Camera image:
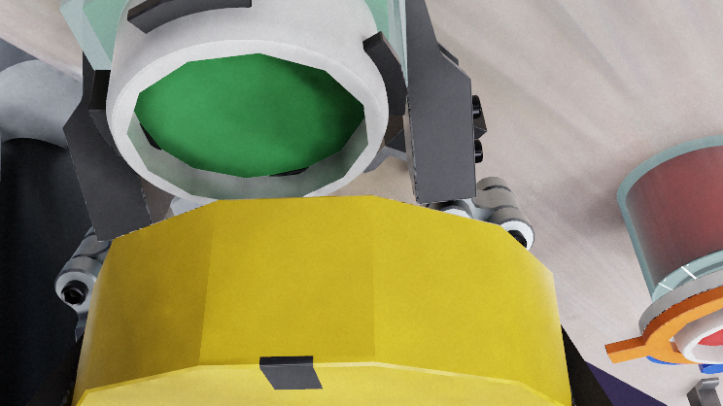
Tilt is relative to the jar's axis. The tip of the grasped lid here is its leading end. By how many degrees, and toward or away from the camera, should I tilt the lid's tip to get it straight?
5 degrees, away from the camera.
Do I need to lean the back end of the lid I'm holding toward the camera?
Yes.
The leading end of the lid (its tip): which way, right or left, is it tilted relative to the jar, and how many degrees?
Right, 4°
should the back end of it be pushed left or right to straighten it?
right
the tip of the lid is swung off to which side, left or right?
right
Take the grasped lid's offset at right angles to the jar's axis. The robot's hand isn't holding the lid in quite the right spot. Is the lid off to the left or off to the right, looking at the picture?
It's off to the right.
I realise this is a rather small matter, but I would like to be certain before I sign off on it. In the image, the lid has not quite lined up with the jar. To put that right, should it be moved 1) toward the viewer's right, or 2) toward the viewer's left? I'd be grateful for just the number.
2
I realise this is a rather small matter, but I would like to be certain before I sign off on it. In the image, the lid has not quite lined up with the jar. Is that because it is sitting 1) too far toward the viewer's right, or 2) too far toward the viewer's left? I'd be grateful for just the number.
1
